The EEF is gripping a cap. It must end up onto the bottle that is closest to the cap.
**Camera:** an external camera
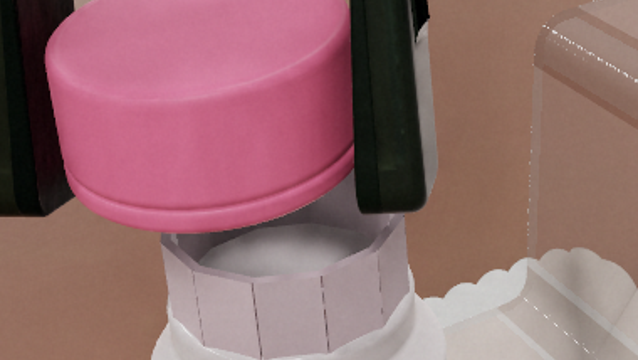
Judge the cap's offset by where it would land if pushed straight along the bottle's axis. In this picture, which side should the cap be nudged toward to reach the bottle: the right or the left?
It should be nudged toward the right.
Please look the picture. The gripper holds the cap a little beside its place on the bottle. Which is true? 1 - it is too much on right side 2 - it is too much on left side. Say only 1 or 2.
2
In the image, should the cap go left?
No
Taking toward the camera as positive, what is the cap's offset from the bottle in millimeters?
2.0 mm
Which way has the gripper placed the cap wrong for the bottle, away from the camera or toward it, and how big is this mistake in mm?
Toward the camera, 2.0 mm.
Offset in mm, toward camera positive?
2.0 mm
